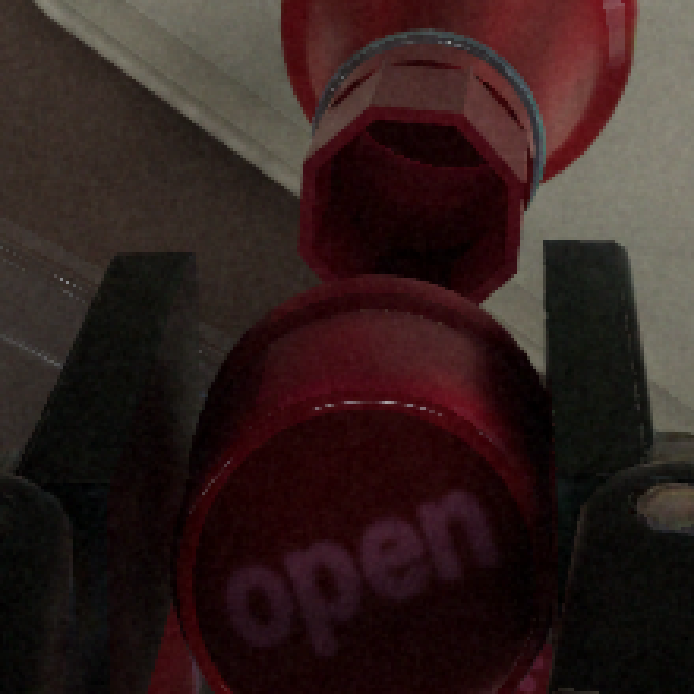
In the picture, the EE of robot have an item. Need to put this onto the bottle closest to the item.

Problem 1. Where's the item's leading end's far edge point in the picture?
x=335, y=634
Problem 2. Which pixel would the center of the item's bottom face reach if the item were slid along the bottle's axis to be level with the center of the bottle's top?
x=421, y=253
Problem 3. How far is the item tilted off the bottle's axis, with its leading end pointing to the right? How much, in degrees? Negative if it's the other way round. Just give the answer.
-3.3
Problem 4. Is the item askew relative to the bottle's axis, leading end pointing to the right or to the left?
left
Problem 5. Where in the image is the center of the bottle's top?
x=409, y=217
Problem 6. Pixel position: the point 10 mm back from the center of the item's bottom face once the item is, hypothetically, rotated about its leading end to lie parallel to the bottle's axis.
x=360, y=530
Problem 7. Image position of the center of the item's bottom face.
x=376, y=456
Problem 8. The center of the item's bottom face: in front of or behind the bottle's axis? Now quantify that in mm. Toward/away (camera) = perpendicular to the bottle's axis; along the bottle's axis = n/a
3.3 mm behind
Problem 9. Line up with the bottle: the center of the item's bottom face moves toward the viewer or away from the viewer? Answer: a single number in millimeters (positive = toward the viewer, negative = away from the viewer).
3.3
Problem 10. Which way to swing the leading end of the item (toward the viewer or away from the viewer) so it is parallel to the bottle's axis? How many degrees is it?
3.9° toward
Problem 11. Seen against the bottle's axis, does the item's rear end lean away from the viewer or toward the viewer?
toward
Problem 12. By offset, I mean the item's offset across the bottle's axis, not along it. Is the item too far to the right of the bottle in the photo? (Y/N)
Y
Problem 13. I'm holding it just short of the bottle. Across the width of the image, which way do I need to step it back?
To the left.
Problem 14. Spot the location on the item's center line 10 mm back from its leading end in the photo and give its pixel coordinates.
x=369, y=523
